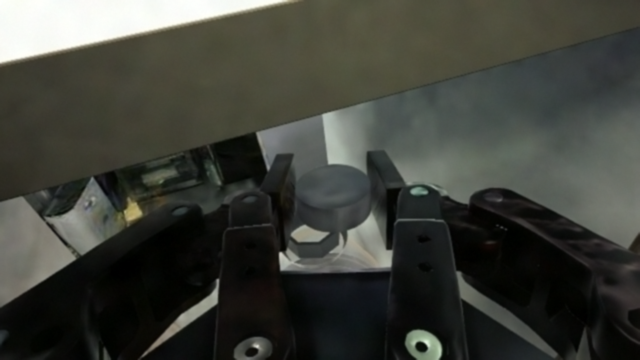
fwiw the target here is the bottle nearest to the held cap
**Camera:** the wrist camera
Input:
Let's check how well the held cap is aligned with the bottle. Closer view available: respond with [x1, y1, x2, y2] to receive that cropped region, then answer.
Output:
[260, 120, 430, 290]
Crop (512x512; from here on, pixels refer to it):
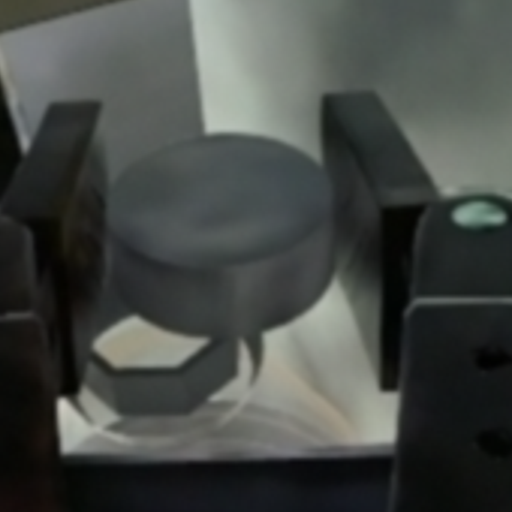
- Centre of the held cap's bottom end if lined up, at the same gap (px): (148, 291)
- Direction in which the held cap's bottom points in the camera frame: [0.09, 0.82, 0.57]
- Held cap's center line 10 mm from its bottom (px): (218, 200)
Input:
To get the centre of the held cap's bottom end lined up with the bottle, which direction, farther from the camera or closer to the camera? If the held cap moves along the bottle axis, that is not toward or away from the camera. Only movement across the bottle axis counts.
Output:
Closer
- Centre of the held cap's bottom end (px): (224, 264)
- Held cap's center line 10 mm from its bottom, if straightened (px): (216, 206)
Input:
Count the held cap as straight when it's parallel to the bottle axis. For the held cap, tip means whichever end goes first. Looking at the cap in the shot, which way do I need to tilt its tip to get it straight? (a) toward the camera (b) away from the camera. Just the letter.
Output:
b
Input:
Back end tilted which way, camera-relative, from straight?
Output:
Away from the camera.
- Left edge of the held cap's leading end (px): (114, 278)
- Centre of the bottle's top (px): (151, 310)
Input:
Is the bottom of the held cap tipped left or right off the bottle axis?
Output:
Left
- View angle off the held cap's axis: 51°
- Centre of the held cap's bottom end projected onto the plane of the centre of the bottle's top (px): (226, 284)
